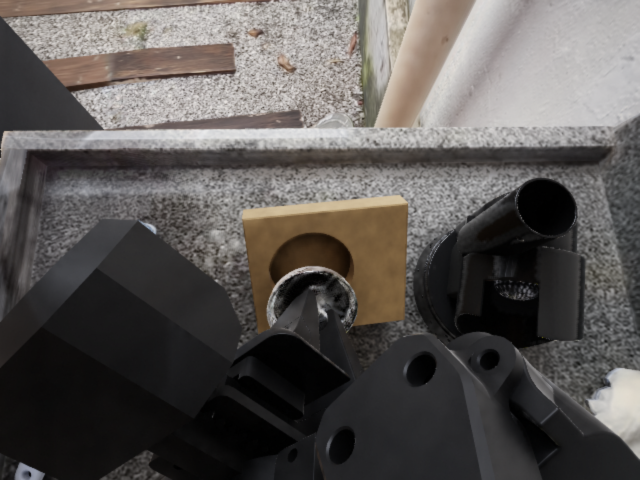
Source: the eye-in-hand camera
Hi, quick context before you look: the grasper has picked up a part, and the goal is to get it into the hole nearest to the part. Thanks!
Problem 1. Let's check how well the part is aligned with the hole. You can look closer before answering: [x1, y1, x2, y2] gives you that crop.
[220, 190, 400, 370]
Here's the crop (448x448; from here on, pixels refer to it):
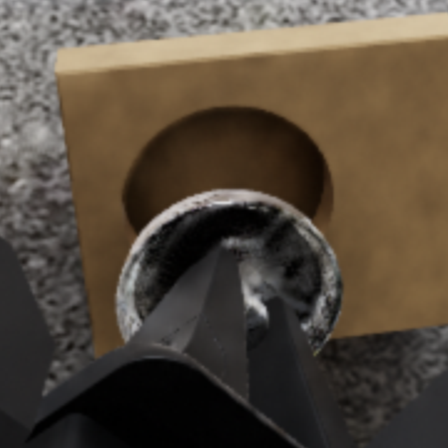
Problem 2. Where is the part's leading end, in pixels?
[227, 281]
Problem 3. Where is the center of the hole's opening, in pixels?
[228, 205]
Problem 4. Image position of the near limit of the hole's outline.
[207, 108]
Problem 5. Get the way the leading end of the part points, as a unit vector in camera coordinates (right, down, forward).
[-0.13, -0.39, 0.91]
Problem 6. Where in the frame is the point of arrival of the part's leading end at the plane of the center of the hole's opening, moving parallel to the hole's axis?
[217, 235]
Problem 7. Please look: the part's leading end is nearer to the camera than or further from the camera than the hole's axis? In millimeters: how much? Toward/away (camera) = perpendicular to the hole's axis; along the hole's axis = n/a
Further, 7 mm
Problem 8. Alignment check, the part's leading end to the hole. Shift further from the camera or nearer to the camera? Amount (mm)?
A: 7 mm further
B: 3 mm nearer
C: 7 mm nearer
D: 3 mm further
C
